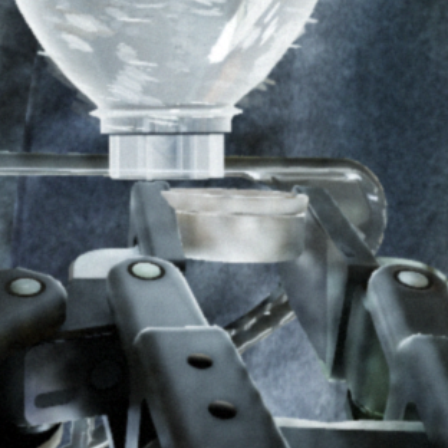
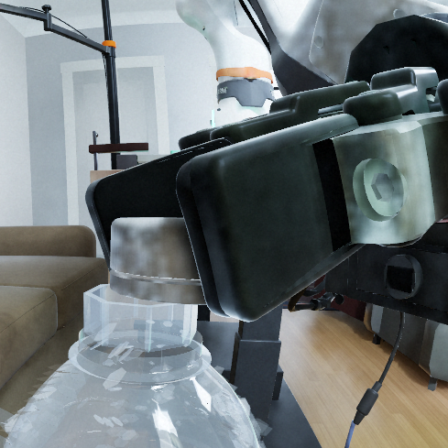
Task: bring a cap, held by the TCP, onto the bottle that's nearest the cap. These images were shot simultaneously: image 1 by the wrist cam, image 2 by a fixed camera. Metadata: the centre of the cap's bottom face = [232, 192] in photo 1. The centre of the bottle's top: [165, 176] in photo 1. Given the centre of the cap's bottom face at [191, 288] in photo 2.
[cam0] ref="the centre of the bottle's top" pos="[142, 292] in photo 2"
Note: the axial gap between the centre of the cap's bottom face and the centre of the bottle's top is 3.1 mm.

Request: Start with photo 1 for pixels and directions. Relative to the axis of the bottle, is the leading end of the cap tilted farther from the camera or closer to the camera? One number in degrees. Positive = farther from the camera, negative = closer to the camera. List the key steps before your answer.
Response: Leading end at [232, 192]
10 mm back along its center line: [230, 243]
If it were straight, that would be at [232, 243]
The difference has a component of 0.1 px closer to the camera
At about 0.7 px/mm, that's 0.1 / 0.7 = 0.1 mm
Its tail end leans asin(0.1 / 10) = 1° that way, so its leading end points farther from the camera
Answer: 1
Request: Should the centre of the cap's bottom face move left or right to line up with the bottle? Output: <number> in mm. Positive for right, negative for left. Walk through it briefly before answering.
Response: Leading end at [232, 192], bottle at [165, 176]
Gap along the axis ≈ 3.1 mm
Pushed straight on, it lands at [232, 176]
Its miss has a component of 67.0 px right
Scale that way ≈ 5.16 px/mm
Offset = 67.0 / 5.16 = 13.0 mm
Answer: -13.0
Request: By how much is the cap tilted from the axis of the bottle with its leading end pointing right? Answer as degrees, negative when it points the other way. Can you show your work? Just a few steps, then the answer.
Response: Leading end at [232, 192]
10 mm back along its center line: [230, 243]
If it were straight, that would be at [232, 243]
The difference has a component of 1.9 px left
At about 5.2 px/mm, that's 1.9 / 5.2 = 0.4 mm
Its tail end leans asin(0.4 / 10) = 2° that way, so its leading end points right
Answer: 2
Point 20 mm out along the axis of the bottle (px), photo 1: [165, 276]
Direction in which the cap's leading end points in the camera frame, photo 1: [0.03, -1.00, -0.06]
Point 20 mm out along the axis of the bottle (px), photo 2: [141, 190]
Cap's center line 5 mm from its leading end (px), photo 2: [191, 259]
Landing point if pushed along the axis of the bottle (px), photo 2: [190, 306]
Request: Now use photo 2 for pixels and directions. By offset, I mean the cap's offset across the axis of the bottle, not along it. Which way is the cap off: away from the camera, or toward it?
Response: toward
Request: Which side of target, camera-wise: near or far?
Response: Near.
